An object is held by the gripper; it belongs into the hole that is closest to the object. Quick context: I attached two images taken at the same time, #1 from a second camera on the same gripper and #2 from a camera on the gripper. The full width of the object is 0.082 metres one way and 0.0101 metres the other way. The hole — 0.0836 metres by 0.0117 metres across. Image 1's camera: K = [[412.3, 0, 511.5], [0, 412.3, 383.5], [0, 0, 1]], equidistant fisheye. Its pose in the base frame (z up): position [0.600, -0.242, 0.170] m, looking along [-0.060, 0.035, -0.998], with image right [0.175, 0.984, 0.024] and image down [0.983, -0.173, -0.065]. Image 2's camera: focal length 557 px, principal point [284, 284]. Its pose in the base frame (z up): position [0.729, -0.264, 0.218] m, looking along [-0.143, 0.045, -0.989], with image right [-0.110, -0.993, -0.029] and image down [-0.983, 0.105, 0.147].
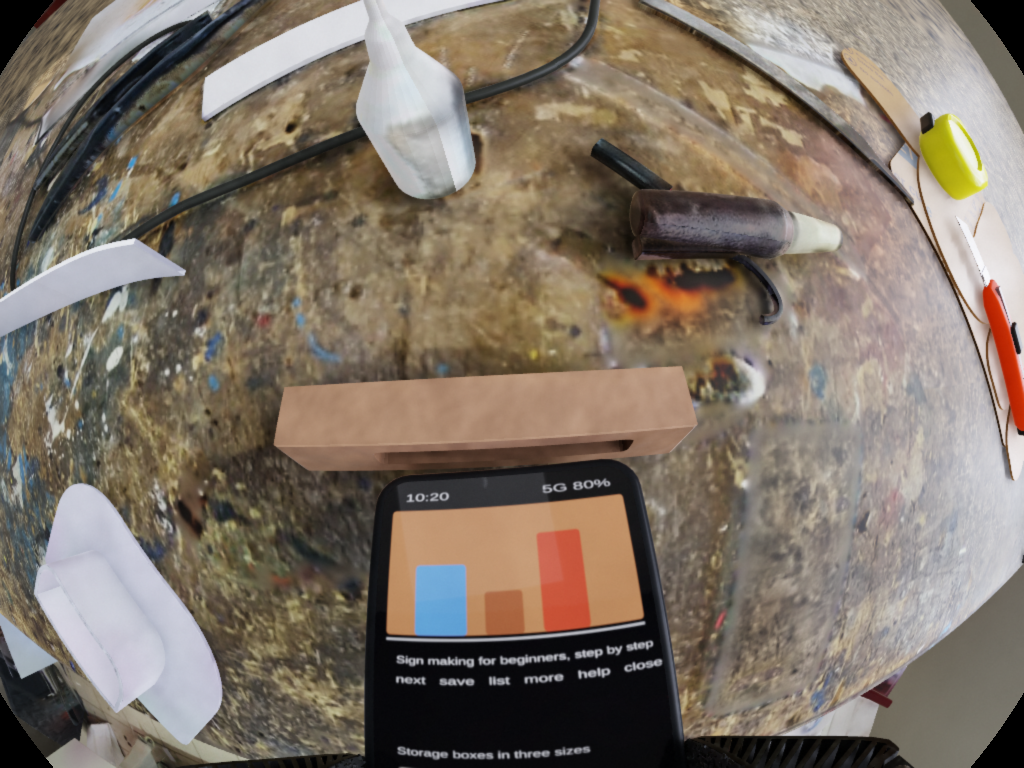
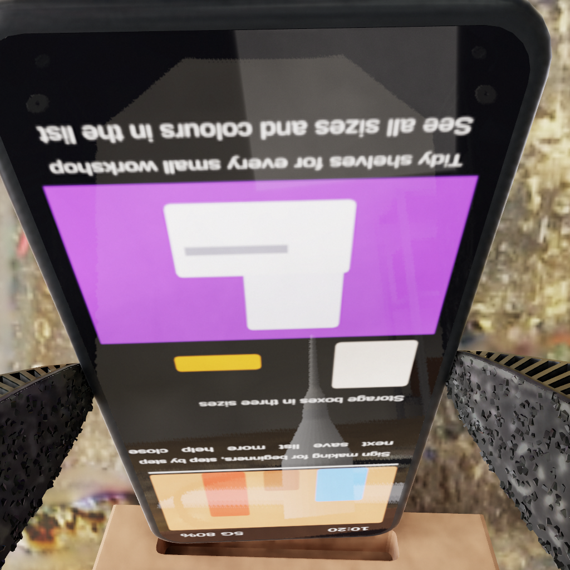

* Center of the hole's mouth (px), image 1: [503, 454]
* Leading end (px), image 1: [505, 473]
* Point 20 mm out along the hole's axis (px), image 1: [507, 516]
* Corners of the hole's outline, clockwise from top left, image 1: [370, 452], [635, 438], [626, 451], [381, 464]
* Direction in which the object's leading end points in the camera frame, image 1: [-0.05, -0.77, 0.64]
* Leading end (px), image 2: [276, 527]
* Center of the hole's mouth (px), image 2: [277, 541]
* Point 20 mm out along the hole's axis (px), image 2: [276, 506]
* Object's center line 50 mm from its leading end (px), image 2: [273, 454]
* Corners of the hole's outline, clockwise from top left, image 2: [161, 523], [395, 529], [400, 561], [154, 554]
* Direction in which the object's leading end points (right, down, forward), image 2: [0.01, 0.72, 0.70]
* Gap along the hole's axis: 5.8 mm
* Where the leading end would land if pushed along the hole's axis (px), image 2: [276, 537]
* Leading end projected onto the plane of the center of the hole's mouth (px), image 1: [504, 455]
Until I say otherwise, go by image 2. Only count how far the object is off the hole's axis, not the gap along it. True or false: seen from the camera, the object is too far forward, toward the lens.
False
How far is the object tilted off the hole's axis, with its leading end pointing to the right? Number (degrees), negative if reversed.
0
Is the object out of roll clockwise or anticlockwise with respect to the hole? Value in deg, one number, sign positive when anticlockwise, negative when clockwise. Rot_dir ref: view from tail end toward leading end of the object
+4
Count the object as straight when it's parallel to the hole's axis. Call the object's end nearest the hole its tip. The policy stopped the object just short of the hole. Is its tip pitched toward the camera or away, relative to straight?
Its tip is pitched away from the camera.
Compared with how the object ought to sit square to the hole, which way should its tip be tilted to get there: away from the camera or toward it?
Toward it
